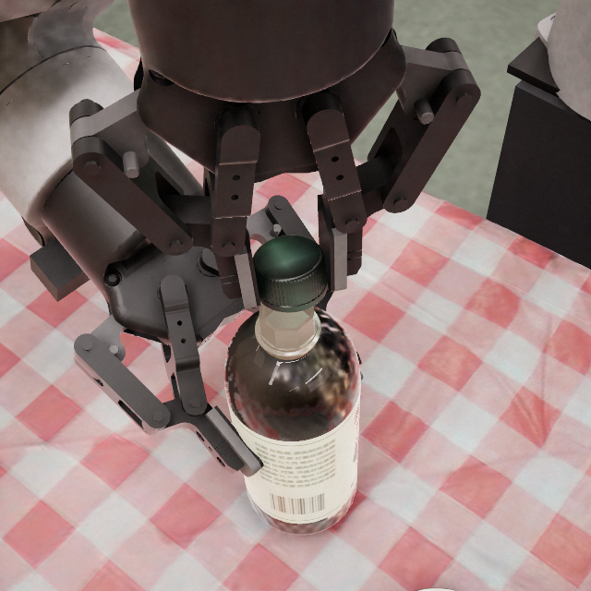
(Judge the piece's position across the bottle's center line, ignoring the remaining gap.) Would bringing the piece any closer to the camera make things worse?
No
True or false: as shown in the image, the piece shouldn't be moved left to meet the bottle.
False
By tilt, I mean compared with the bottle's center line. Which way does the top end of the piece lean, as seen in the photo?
Left
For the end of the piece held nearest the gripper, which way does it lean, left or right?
left
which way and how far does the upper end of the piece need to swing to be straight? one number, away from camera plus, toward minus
-11.2°
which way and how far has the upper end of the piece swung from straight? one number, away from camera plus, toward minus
+11.2°
